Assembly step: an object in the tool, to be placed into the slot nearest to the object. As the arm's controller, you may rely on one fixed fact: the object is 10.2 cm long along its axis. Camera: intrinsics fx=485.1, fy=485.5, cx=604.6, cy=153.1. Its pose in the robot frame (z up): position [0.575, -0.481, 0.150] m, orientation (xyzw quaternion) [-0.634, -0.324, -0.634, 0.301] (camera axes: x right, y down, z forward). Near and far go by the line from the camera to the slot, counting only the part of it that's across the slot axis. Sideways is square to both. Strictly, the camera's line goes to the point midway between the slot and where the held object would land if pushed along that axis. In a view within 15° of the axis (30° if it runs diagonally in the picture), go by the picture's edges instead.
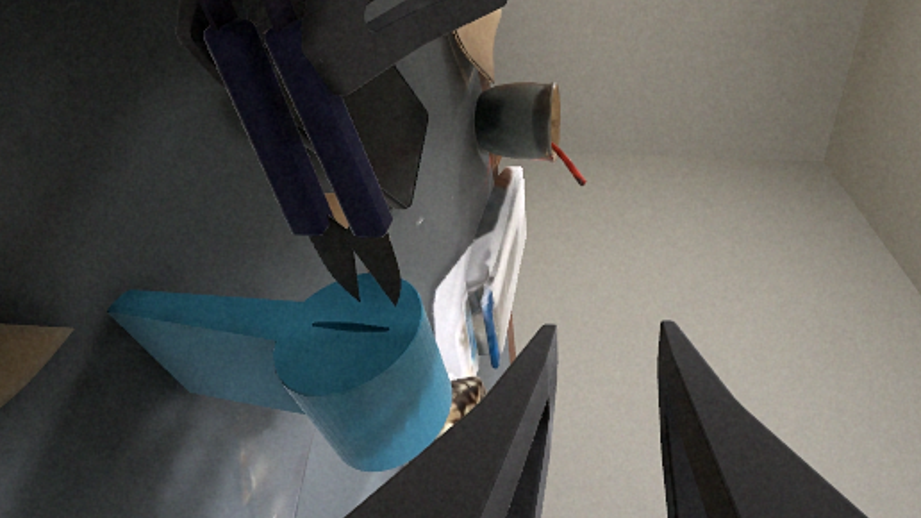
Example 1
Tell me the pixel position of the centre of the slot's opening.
(350, 326)
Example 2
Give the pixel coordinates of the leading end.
(378, 304)
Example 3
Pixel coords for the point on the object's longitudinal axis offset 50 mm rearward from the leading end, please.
(321, 174)
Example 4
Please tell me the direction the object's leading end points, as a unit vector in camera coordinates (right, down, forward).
[-0.02, 0.80, 0.60]
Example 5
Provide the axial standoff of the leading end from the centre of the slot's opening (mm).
3.0 mm
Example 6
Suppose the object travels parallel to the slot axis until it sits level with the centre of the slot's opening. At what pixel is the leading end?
(380, 310)
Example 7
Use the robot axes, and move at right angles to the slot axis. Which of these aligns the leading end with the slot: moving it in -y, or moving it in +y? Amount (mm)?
-y, 5.7 mm
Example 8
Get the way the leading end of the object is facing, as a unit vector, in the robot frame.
[1.00, -0.01, 0.00]
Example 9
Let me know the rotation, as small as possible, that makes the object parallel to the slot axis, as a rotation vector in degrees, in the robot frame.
[0, 0, 0]
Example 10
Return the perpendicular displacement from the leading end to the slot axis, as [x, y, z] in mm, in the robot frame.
[0.0, -5.7, -6.6]
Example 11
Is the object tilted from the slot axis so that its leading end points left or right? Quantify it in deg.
left, 0.4 degrees
